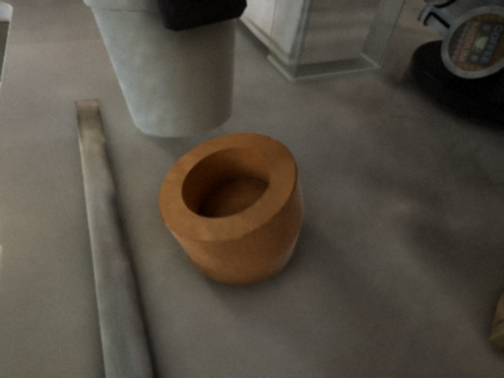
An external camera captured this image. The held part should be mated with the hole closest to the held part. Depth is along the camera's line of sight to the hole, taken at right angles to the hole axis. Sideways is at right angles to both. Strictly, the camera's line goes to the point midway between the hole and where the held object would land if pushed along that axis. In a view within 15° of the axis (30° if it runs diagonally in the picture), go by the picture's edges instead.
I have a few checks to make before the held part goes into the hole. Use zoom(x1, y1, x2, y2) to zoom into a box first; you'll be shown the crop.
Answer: zoom(100, 0, 380, 280)
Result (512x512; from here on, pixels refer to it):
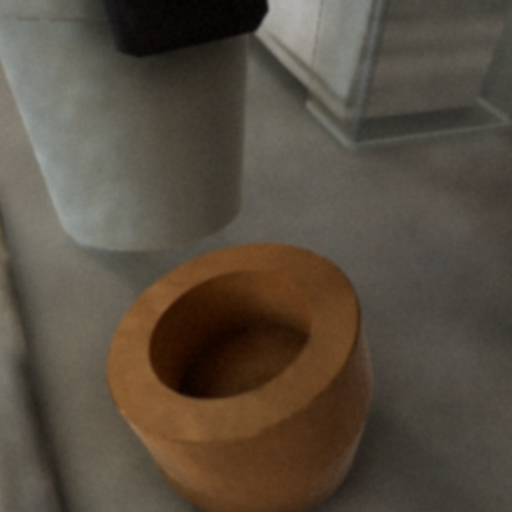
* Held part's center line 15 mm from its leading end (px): (142, 136)
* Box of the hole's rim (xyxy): [149, 270, 312, 398]
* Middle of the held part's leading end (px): (154, 210)
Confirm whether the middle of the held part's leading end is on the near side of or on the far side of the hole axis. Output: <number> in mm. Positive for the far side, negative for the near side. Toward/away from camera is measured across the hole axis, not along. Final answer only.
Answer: 4.6
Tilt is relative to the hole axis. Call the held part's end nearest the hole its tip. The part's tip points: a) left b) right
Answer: a
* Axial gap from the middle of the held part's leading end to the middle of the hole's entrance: 35.1 mm
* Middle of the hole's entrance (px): (228, 329)
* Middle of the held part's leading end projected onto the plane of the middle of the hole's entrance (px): (208, 324)
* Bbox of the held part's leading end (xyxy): [61, 175, 243, 253]
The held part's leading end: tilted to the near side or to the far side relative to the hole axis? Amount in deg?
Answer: 6.4° to the near side
